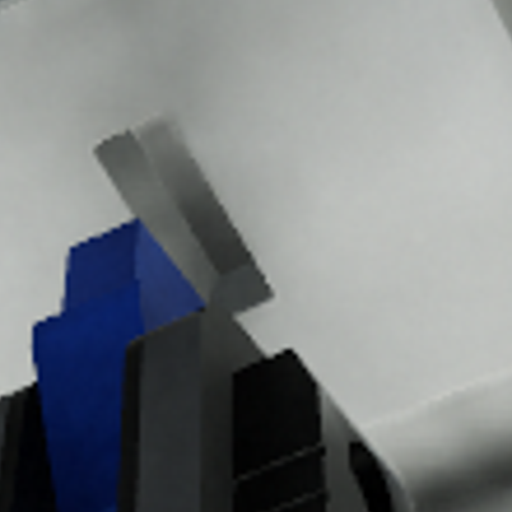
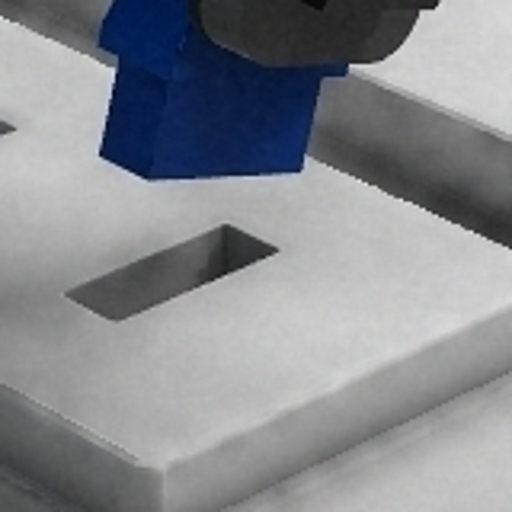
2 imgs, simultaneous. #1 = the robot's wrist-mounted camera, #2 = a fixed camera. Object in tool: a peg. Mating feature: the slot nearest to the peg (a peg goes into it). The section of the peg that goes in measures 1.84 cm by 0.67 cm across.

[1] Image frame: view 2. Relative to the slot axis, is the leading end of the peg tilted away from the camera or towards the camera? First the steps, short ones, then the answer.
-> If it were straight, the peg would be seen about 64° from end-on
It's seen about 75° from end-on
Its tail end leans 75 - 64 = 11° away from the camera, so its leading end points towards the camera
Final answer: Towards

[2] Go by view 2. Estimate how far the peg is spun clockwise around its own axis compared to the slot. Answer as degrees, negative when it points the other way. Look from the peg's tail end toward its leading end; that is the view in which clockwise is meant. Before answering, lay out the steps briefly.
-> Across its leading end, its midline runs from (176, 151) to (226, 177)
Matched to the slot, that would run from (175, 152) to (226, 177)
So it's rolled about 1° clockwise
Final answer: 1

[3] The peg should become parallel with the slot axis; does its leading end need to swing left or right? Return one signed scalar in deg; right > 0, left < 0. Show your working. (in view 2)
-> Leading end at (201, 164)
10 mm back along its center line: (224, 55)
If it were straight, that would be at (198, 60)
The difference has a component of 25.8 px right
At about 11.55 px/mm, that's 25.8 / 11.55 = 2.2 mm
Its tail end leans asin(2.2 / 10) = 13° that way, so its leading end points left
Final answer: 13
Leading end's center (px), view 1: (161, 306)
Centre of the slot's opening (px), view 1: (184, 223)
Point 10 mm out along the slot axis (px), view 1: (164, 275)
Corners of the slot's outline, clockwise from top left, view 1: (89, 147), (165, 111), (276, 297), (202, 329)
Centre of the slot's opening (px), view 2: (171, 270)
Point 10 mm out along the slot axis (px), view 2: (168, 169)
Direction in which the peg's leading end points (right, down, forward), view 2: [-0.21, 0.95, 0.23]
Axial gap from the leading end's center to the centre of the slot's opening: 10.2 mm
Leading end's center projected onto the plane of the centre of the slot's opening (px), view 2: (203, 268)
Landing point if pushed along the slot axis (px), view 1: (181, 252)

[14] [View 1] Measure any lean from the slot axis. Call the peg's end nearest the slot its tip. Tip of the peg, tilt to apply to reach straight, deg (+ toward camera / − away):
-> -12°

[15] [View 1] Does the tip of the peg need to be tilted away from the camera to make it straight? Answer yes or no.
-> yes

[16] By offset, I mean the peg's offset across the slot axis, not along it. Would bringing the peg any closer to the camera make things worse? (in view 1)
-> No
